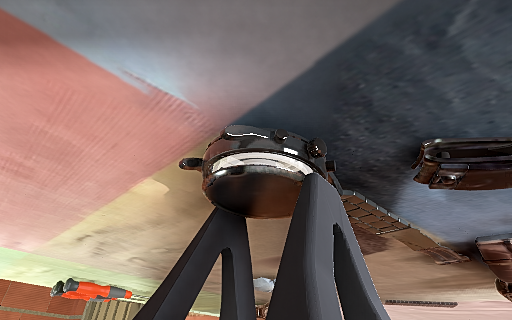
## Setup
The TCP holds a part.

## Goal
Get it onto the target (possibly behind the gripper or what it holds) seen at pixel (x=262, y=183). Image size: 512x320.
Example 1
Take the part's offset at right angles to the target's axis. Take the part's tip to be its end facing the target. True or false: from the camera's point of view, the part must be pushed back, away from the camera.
True

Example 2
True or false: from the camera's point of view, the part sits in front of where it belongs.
True

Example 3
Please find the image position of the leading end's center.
[260, 192]

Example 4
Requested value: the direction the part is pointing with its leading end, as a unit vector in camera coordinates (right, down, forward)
[0.08, -0.85, 0.52]

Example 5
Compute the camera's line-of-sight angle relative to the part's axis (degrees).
64°

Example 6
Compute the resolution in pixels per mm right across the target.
2.8

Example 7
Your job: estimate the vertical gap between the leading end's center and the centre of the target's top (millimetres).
5.5 mm

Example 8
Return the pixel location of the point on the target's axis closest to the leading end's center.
[260, 197]

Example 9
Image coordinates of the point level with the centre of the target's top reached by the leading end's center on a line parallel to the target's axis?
[262, 178]
